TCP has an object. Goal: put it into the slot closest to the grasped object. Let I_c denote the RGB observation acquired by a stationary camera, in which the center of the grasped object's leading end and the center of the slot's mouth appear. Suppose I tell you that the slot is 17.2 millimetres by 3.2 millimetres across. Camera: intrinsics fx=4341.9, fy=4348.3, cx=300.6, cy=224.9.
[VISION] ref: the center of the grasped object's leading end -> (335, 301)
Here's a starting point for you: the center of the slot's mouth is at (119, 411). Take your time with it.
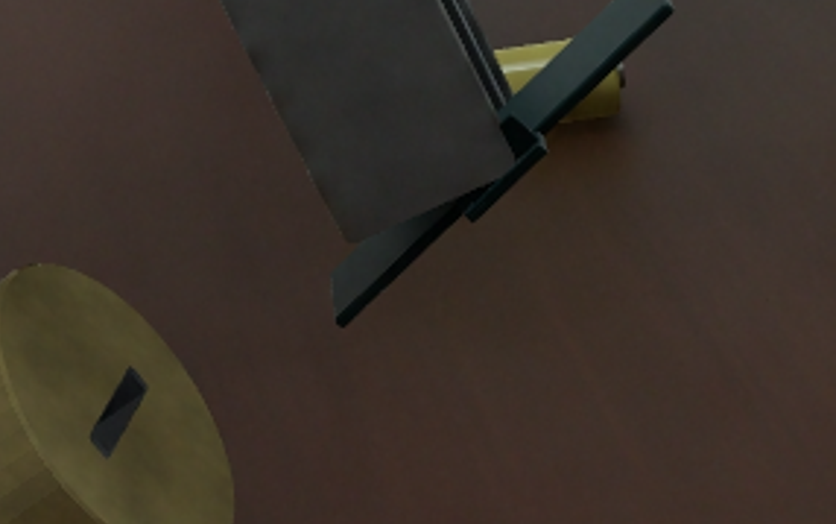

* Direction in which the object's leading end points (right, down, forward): [-0.70, 0.68, 0.23]
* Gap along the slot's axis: 29 mm
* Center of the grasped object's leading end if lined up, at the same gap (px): (302, 286)
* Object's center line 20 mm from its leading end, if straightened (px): (465, 213)
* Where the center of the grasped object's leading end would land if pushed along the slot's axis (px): (152, 425)
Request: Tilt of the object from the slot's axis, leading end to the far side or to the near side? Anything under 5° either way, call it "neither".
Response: Near side
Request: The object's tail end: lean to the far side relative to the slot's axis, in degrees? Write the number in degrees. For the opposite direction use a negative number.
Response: 11
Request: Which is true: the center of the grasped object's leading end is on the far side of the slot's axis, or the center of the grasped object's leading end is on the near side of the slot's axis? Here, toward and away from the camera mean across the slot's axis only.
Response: Far side
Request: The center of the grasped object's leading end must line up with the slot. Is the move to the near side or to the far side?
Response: Near side
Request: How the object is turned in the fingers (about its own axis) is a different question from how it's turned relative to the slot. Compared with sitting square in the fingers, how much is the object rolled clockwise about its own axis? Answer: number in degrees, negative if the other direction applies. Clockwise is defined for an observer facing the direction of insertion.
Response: -8
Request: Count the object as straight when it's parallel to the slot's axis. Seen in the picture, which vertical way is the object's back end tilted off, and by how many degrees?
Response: Up, 9°
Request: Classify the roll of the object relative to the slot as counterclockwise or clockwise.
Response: Counterclockwise
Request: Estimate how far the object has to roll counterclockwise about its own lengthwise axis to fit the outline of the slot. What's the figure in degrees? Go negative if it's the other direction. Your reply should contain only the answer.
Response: -7
